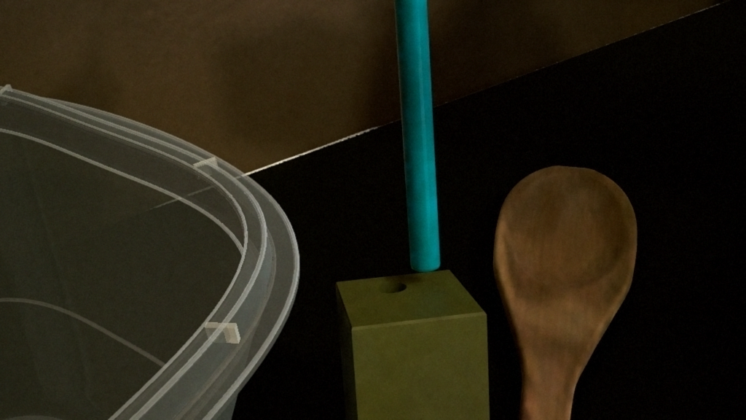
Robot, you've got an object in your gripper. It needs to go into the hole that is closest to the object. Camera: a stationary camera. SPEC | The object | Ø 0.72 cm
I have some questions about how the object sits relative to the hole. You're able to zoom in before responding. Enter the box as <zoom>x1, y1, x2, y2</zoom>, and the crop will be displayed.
<zoom>350, 140, 530, 320</zoom>
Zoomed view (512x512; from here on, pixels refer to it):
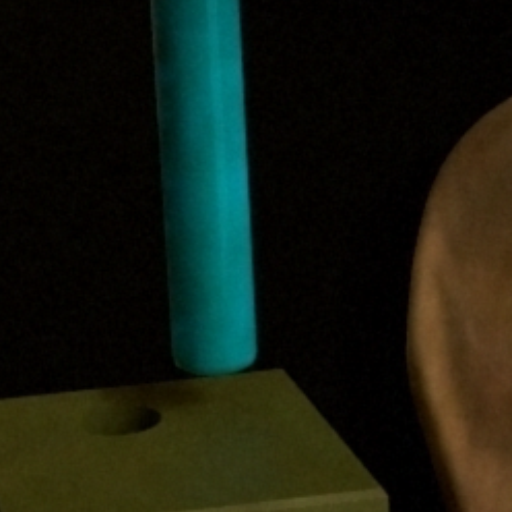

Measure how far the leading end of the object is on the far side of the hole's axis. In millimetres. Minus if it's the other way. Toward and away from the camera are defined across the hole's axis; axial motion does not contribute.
2.3

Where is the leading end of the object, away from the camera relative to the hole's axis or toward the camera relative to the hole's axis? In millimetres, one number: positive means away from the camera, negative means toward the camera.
2.3

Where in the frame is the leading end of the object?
[215, 365]

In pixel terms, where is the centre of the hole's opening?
[116, 419]

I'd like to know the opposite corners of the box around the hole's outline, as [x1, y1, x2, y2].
[70, 404, 161, 435]

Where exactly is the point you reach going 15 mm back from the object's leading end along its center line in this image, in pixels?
[205, 196]

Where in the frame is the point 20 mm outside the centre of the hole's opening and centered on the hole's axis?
[102, 191]

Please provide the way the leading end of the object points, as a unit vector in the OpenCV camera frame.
[0.07, 0.96, 0.26]

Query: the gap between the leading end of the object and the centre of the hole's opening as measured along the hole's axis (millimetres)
3.6 mm

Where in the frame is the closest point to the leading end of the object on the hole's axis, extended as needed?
[113, 379]

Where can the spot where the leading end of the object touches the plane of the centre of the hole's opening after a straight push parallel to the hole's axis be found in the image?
[217, 406]
